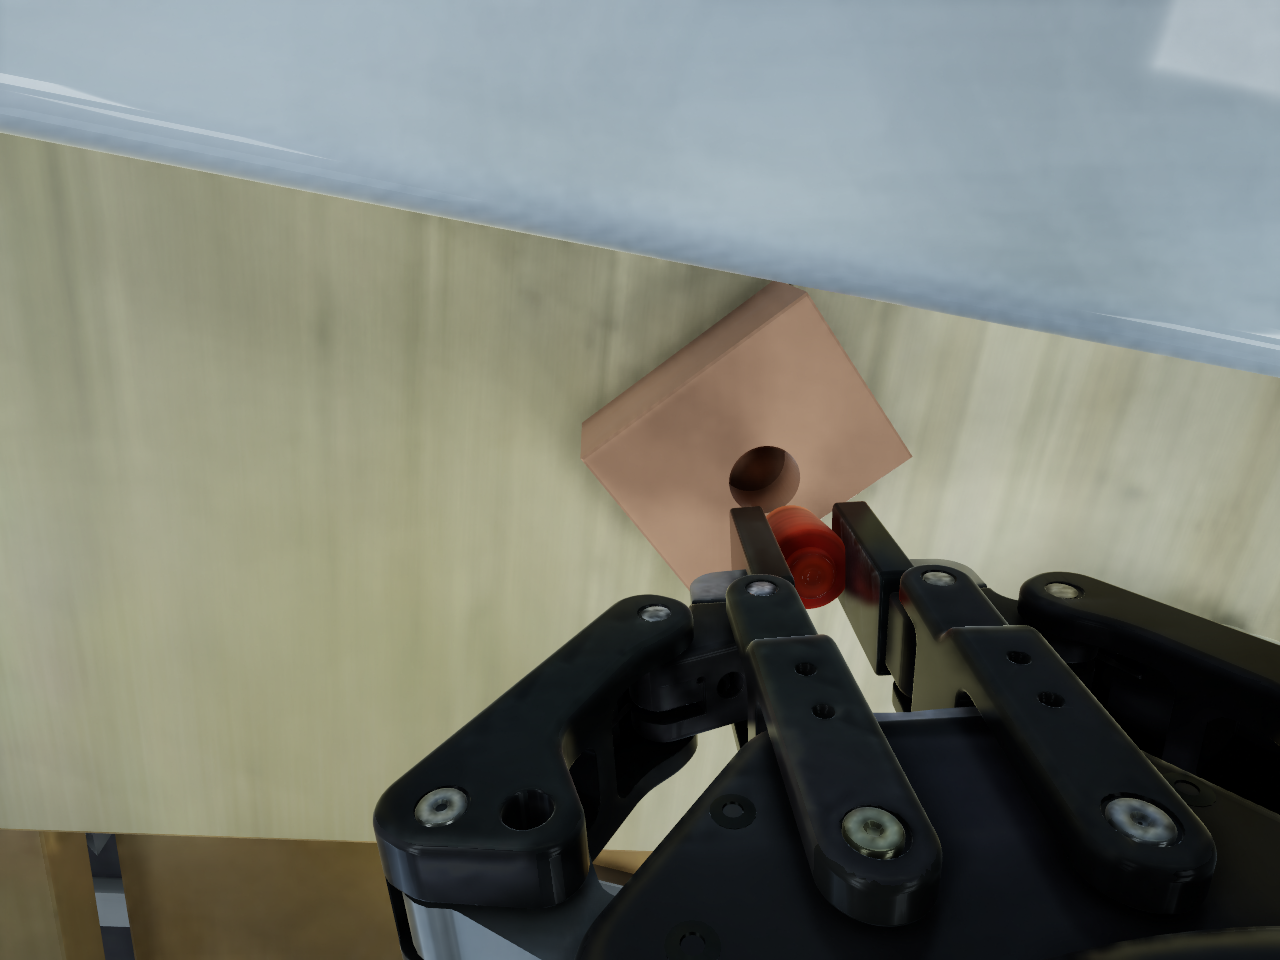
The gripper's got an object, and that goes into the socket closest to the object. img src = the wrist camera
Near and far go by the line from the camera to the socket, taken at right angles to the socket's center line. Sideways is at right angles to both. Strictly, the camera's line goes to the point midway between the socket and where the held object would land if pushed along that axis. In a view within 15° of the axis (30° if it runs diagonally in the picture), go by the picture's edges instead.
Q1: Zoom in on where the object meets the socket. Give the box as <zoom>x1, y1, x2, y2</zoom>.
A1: <zoom>630, 380, 910, 660</zoom>
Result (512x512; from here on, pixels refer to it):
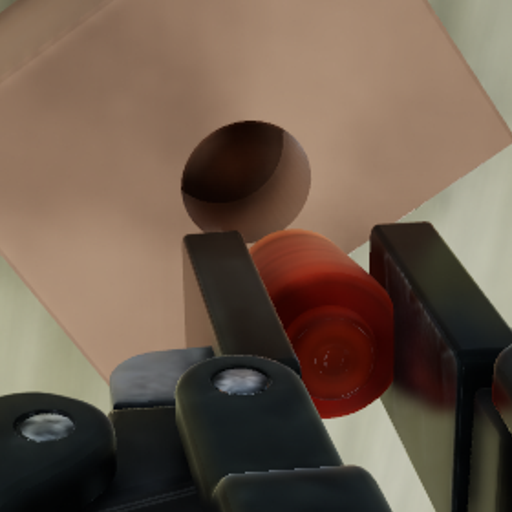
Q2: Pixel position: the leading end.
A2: [292, 284]
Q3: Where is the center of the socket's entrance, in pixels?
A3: [246, 183]
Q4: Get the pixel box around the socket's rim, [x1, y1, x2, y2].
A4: [181, 120, 311, 243]
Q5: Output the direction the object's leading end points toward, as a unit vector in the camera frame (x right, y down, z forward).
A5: [0.02, -0.24, 0.97]
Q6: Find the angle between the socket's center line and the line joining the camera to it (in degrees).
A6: 24 degrees
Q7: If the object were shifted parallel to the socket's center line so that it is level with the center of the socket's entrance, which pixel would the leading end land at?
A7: [262, 233]
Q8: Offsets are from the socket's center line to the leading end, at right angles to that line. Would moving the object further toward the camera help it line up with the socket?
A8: Yes
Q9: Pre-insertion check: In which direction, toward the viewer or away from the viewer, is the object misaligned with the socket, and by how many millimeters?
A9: Away from the viewer, 8.2 mm
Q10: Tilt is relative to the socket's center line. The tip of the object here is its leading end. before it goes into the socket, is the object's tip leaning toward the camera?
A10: no
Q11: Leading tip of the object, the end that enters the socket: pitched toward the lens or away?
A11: Away
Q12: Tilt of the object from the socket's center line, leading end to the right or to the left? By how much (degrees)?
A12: right, 1 degree
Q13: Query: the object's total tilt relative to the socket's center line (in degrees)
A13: 8 degrees
